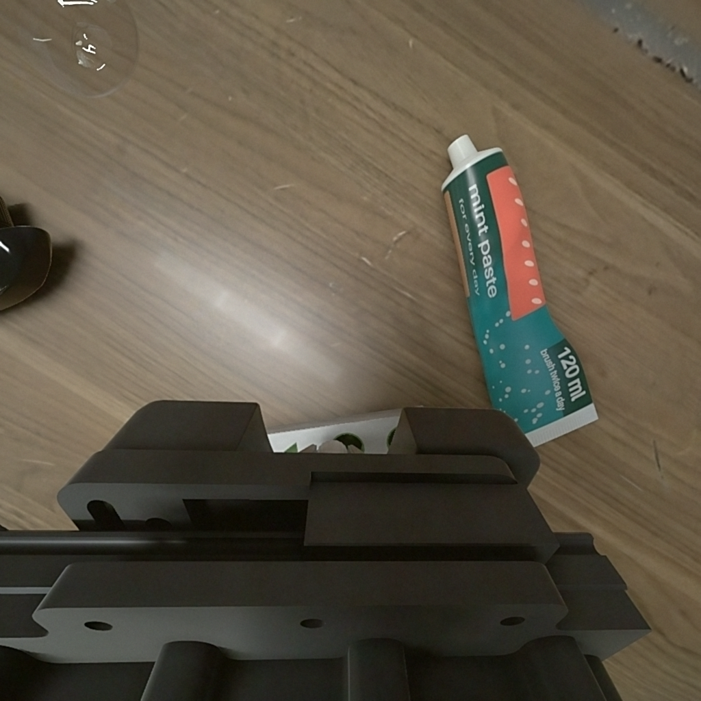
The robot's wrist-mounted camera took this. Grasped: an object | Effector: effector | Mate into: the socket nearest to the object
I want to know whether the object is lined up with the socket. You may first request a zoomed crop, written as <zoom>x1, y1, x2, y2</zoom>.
<zoom>290, 410, 390, 510</zoom>
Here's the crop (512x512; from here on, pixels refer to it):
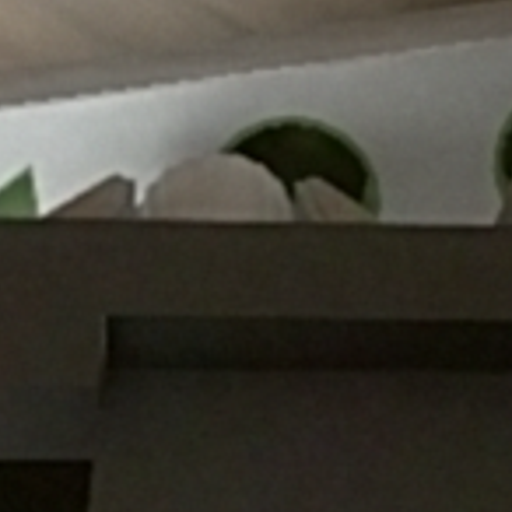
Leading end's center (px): (213, 231)
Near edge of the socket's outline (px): (296, 123)
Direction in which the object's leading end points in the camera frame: [-0.09, -0.11, 0.99]
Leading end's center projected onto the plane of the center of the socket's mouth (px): (218, 190)
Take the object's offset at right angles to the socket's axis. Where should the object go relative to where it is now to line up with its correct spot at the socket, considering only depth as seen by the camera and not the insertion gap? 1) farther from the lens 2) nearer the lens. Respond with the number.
1
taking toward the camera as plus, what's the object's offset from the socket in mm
+1 mm
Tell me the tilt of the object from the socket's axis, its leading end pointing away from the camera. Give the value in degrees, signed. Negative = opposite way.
-1
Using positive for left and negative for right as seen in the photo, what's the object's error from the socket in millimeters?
+8 mm
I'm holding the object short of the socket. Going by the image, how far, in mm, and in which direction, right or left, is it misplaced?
8 mm, left
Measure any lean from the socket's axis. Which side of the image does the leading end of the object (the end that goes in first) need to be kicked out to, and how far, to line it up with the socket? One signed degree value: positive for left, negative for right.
-5°
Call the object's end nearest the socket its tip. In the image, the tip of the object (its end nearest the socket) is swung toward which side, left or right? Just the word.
left
